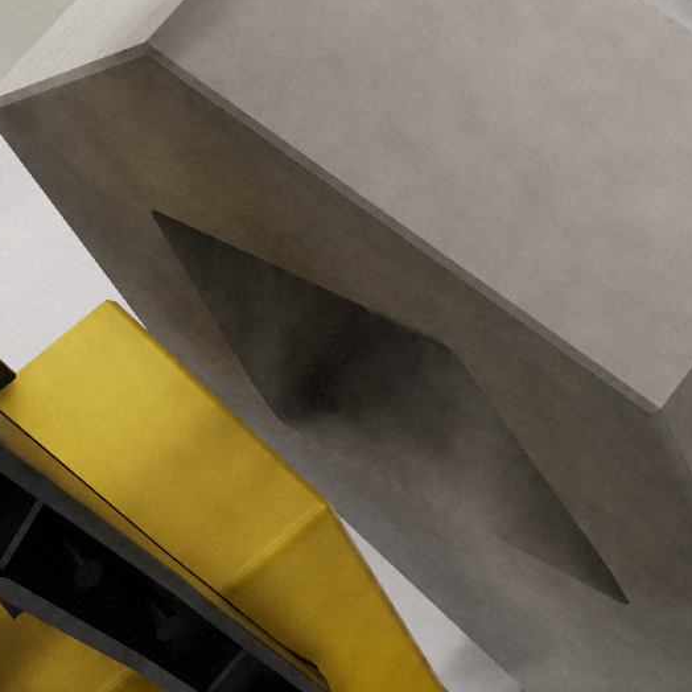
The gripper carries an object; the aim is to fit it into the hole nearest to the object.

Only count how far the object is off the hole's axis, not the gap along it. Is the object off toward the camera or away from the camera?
away from the camera
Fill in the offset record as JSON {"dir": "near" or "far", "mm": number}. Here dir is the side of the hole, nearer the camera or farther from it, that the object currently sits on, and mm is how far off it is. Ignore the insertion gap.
{"dir": "far", "mm": 6.4}
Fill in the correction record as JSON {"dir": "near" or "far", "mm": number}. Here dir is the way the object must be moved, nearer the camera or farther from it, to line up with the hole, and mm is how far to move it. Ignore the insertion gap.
{"dir": "near", "mm": 6.4}
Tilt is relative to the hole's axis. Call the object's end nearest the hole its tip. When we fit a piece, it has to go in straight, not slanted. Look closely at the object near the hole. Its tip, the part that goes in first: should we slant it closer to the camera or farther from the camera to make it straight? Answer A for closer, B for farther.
B
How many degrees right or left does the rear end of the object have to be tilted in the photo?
10° right.
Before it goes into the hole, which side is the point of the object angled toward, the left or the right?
It's angled toward the right.
